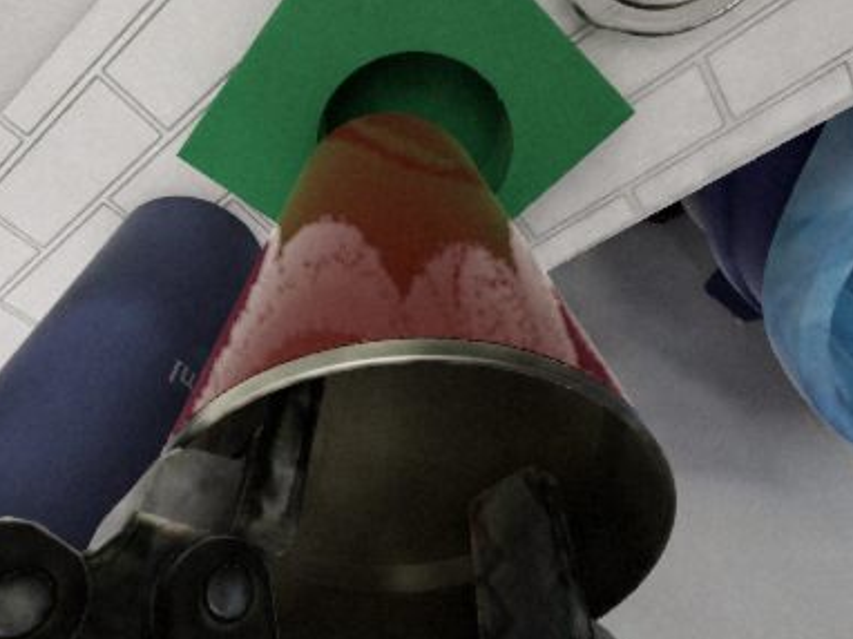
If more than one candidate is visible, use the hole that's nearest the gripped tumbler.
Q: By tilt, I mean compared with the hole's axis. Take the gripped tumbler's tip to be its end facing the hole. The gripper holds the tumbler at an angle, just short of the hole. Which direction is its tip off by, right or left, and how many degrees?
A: Left, 3 degrees
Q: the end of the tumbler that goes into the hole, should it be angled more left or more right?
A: right
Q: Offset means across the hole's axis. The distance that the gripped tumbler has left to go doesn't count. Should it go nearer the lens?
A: Yes
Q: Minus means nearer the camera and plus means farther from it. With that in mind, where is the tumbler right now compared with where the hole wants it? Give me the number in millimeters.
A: +17.3 mm
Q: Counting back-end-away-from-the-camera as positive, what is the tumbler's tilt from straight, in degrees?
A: -4 degrees
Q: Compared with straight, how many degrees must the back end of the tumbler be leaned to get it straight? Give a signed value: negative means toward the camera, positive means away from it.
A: +4°
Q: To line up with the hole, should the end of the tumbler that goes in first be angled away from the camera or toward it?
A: toward
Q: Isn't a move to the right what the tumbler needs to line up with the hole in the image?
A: Yes
